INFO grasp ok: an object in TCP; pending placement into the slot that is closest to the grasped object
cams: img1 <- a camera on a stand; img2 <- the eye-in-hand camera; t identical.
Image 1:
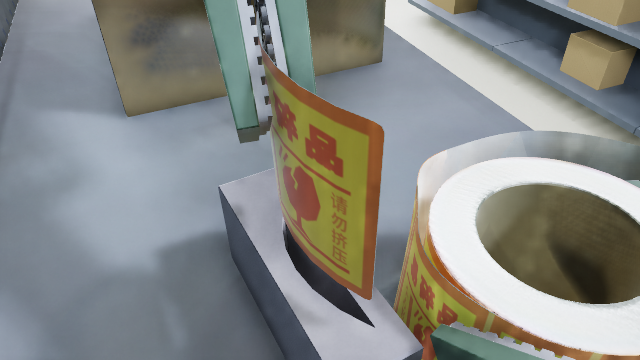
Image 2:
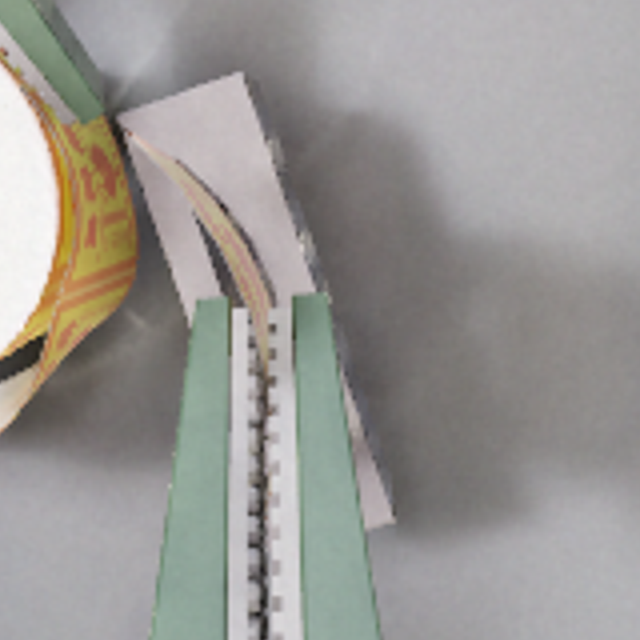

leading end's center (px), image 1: x=307, y=234
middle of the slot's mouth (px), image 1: x=309, y=263
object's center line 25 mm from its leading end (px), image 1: x=301, y=165
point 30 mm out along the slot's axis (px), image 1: x=305, y=180
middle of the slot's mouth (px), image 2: x=249, y=294
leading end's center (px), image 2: x=246, y=300
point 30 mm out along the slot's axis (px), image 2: x=232, y=321
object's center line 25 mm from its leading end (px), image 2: x=236, y=309
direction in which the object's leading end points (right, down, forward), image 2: [0.03, -0.03, 1.00]
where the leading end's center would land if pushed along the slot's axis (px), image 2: x=251, y=291
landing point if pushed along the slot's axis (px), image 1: x=308, y=264
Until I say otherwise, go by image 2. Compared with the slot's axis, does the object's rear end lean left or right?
right
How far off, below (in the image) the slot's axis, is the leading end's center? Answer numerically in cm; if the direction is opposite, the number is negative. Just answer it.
-0.05
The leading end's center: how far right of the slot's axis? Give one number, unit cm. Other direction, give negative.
0.05
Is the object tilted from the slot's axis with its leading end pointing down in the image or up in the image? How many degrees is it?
5.1 deg down
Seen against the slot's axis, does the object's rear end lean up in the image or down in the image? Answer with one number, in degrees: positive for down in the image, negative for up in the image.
-5.1
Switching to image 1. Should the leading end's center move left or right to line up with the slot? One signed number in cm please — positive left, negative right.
-0.04
